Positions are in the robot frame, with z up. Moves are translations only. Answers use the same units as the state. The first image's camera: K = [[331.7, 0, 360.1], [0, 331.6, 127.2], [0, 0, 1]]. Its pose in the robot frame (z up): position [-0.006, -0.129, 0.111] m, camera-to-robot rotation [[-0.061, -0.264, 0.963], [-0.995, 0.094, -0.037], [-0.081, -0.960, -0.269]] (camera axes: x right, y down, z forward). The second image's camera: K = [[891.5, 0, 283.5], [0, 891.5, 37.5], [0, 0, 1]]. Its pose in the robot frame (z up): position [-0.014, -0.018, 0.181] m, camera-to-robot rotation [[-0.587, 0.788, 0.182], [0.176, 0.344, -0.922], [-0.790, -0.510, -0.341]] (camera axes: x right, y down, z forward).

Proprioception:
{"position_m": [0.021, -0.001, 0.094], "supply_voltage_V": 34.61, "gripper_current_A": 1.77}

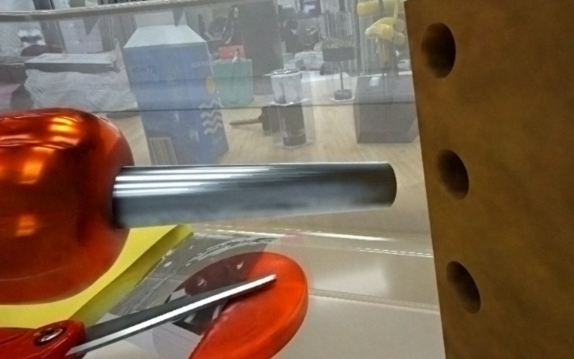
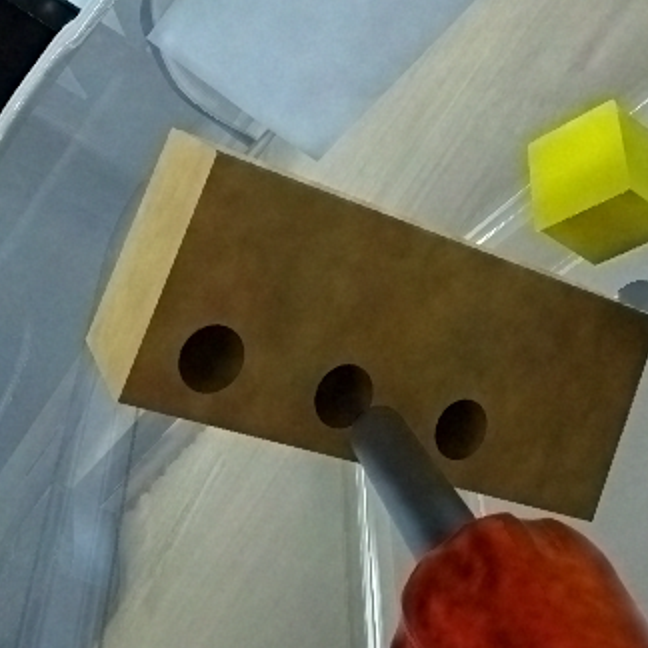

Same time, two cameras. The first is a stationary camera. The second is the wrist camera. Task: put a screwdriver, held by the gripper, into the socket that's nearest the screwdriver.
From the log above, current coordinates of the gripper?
[0.021, -0.001, 0.094]
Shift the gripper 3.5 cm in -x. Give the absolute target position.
[-0.014, -0.001, 0.094]
